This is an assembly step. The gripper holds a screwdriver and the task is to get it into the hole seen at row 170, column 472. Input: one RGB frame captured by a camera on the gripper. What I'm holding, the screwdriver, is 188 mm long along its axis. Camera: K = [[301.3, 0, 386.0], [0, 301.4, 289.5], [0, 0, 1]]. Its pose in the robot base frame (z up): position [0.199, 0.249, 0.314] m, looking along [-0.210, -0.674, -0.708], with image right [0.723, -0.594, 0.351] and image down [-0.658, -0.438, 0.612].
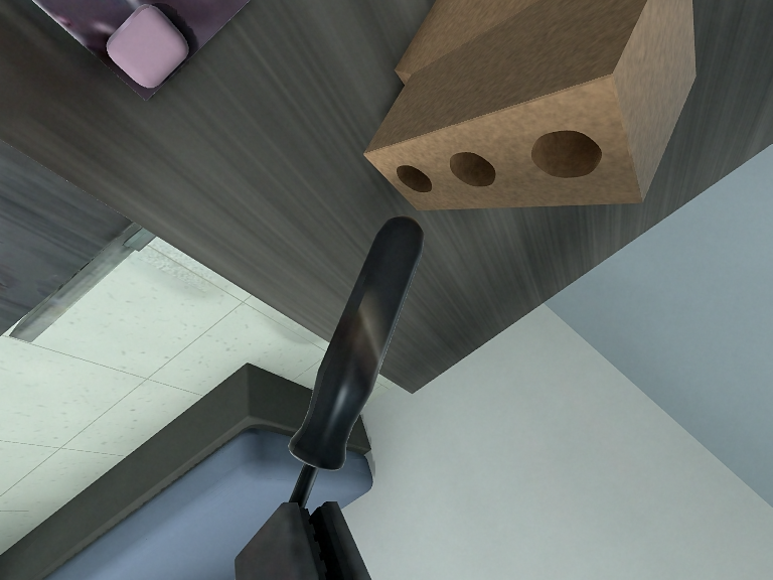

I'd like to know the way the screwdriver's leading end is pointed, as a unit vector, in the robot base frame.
[0.77, -0.02, -0.64]

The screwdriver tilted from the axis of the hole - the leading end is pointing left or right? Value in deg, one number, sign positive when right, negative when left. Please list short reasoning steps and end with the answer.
Leading end at [408, 220]
50 mm back along its center line: [360, 340]
If it were straight, that would be at [345, 334]
The difference has a component of 17.1 px right
At about 2.83 px/mm, that's 17.1 / 2.83 = 6.0 mm
Its tail end leans asin(6.0 / 50) = 7° that way, so its leading end points left
=> -7

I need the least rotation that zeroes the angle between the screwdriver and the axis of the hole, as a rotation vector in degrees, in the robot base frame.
[1, -12, 1]

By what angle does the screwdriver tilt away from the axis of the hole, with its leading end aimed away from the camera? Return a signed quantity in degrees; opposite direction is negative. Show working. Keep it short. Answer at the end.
If it were straight, the screwdriver would be seen about 68° from end-on
It's seen about 59° from end-on
Its tail end leans 68 - 59 = 9° toward the camera, so its leading end points away from the camera
=> 9
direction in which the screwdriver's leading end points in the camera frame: [0.35, -0.89, 0.30]
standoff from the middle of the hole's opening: 31.6 mm
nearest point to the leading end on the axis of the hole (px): [437, 236]
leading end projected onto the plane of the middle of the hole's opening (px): [444, 155]
